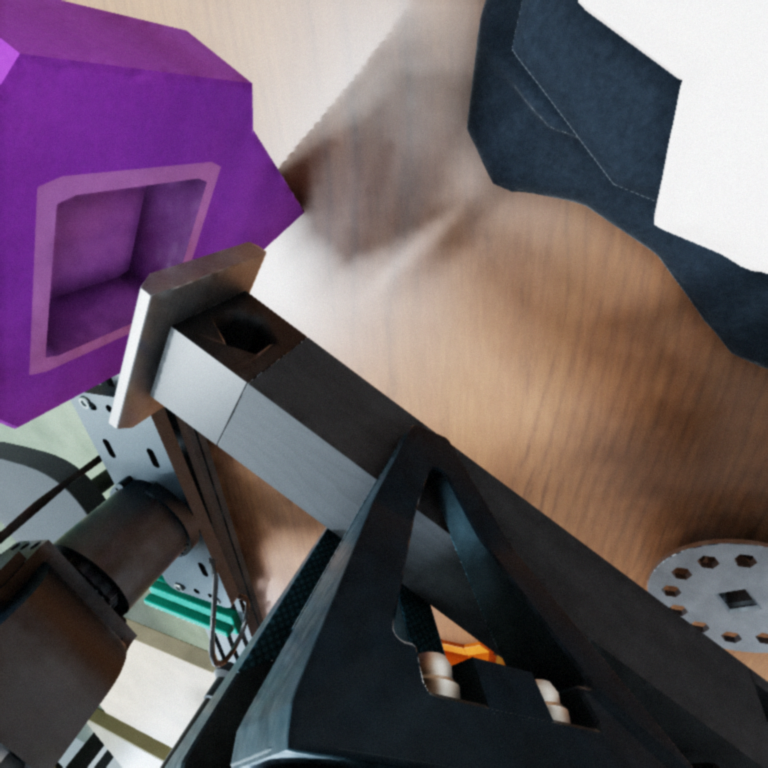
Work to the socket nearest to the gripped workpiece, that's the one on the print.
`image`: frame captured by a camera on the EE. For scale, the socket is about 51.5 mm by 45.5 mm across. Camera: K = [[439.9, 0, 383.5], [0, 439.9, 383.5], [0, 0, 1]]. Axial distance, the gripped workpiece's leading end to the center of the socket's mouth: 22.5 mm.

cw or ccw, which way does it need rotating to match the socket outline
ccw
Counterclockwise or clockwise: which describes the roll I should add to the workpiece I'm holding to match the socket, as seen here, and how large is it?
Counterclockwise, 2°.
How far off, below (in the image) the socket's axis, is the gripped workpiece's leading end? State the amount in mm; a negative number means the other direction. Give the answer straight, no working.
4.0
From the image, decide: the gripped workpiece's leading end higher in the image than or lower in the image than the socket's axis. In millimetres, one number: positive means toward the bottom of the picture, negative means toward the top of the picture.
4.0
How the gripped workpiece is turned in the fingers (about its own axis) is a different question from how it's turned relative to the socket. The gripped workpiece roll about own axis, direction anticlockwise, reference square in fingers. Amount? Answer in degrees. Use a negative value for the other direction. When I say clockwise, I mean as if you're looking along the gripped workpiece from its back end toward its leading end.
-2
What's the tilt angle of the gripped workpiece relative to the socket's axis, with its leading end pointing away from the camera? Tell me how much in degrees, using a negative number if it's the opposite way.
1
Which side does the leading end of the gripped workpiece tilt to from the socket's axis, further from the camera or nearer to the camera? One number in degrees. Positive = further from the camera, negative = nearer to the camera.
1
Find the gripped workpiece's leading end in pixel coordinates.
(182, 327)
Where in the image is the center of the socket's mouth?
(128, 267)
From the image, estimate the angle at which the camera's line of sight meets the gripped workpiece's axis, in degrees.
67
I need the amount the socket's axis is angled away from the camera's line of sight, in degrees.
59
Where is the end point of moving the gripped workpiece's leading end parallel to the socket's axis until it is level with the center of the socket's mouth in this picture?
(118, 277)
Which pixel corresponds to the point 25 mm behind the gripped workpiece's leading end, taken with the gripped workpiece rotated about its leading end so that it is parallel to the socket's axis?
(251, 383)
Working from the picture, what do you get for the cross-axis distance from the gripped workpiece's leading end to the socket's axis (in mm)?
4.0
